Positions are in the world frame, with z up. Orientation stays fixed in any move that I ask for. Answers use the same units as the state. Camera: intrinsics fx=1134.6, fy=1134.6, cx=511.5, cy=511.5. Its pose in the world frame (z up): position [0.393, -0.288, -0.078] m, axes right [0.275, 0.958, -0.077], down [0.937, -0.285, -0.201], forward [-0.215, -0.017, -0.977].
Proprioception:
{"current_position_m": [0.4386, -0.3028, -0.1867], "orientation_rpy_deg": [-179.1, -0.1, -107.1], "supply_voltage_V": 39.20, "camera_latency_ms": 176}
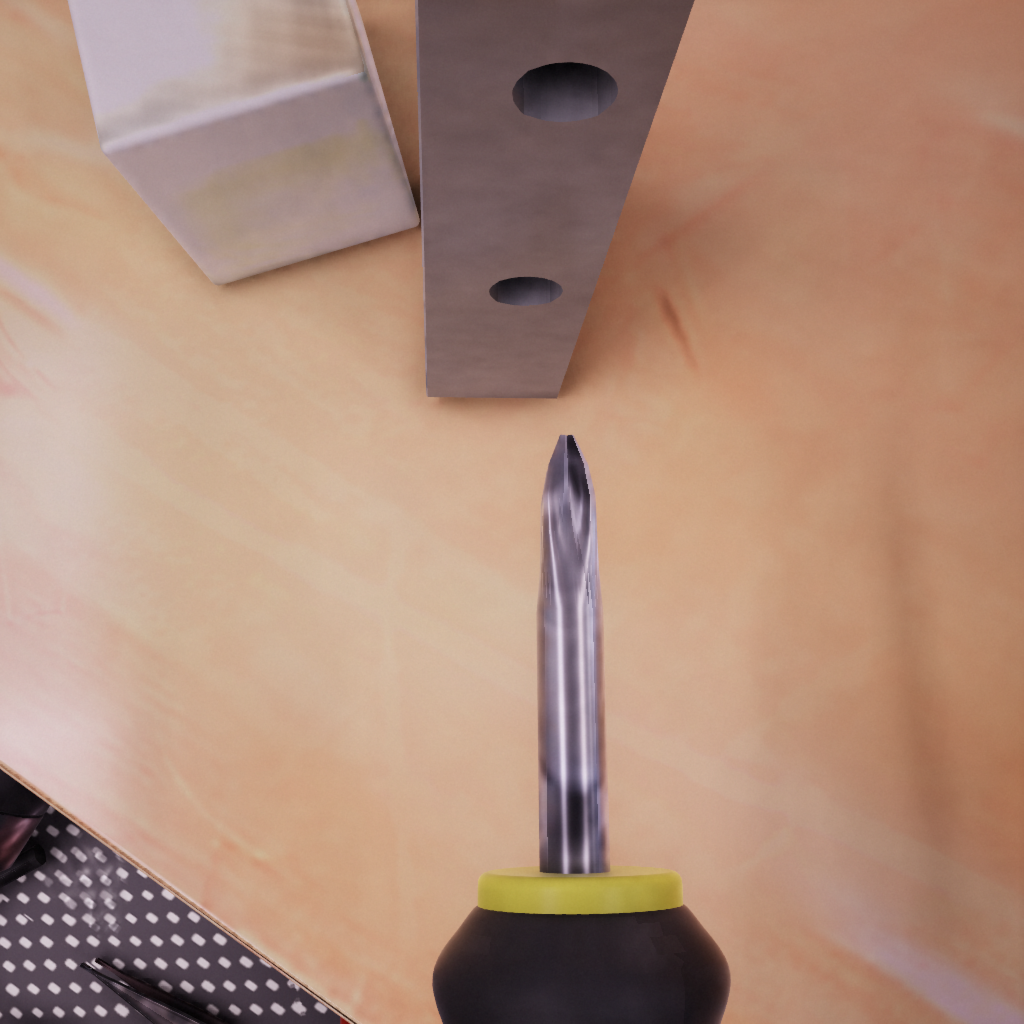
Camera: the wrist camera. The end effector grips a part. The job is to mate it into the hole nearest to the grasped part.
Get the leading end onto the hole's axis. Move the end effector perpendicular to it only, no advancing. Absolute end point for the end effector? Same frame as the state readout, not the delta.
[0.4387, -0.3024, -0.1840]
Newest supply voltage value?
39.20 V
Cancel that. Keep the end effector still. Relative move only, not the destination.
[0.0000, 0.0000, 0.0000]
